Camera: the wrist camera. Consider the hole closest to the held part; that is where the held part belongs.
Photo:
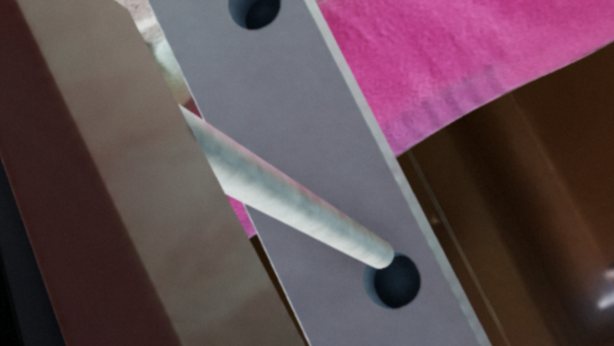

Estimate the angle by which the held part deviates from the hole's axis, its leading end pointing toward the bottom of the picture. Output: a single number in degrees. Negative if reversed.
+7
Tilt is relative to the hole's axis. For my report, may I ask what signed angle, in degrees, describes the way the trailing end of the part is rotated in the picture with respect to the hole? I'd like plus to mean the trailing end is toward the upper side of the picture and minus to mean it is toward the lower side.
+7°
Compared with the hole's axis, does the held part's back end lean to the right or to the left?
Left
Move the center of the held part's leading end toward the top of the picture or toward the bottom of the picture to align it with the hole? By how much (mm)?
Down, 3.0 mm
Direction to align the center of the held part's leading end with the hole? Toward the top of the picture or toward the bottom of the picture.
Down
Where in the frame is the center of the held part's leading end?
[381, 255]
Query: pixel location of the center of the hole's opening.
[391, 280]
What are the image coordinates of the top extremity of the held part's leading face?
[381, 241]
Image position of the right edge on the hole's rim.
[420, 279]
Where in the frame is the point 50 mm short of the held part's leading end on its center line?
[272, 192]
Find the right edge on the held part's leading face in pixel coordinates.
[395, 254]
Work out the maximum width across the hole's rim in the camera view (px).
58 px
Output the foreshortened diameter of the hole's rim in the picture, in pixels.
56 px
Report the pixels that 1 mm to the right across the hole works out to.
5.4
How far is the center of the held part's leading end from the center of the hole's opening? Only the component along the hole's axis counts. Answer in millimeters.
Hard to tell from nearly end-on: probably 13 to 39 mm. A side view would help.
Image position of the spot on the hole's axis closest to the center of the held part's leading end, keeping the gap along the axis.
[367, 273]
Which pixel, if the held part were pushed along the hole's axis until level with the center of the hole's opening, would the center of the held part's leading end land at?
[403, 264]
